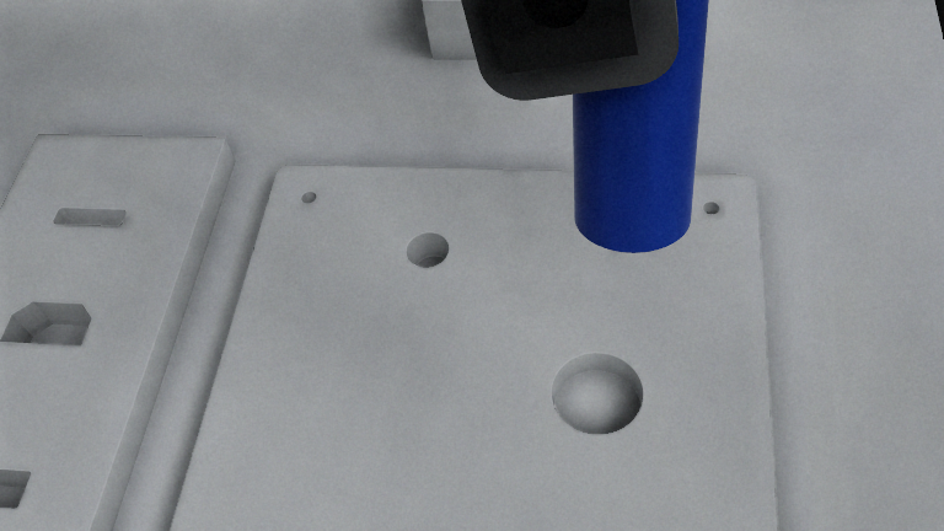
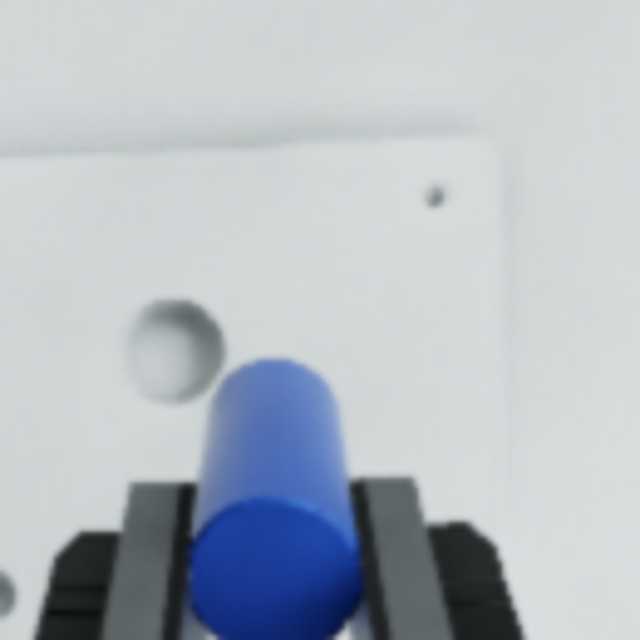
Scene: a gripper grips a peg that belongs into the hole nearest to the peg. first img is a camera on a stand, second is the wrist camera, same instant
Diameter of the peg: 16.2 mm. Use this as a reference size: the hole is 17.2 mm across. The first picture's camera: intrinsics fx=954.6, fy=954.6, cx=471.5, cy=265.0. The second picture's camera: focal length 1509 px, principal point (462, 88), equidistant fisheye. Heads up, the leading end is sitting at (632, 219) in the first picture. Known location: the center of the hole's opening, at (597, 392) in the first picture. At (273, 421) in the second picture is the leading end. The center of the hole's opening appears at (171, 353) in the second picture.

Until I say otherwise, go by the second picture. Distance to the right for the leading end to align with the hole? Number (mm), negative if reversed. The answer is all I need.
-1
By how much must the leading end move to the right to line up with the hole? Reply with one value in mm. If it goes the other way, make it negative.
-1
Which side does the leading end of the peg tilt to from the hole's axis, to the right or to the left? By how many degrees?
right, 15°
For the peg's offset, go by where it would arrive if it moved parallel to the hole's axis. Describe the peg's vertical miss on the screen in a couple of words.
Too far up
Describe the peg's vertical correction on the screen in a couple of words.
Move it down
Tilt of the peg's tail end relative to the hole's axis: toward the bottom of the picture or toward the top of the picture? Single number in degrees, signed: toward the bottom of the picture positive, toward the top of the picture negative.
1
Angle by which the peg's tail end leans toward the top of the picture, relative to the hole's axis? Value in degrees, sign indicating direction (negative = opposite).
-1
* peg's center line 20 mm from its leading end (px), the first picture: (636, 95)
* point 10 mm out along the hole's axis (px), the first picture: (597, 367)
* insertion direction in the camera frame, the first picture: [0.11, 0.57, 0.82]
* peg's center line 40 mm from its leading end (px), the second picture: (273, 544)
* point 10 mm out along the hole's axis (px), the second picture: (184, 368)
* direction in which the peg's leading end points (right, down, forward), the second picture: [-0.12, -0.08, 0.99]
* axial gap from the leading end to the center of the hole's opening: 57 mm
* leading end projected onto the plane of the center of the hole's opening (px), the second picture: (178, 322)
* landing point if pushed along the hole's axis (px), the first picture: (622, 400)
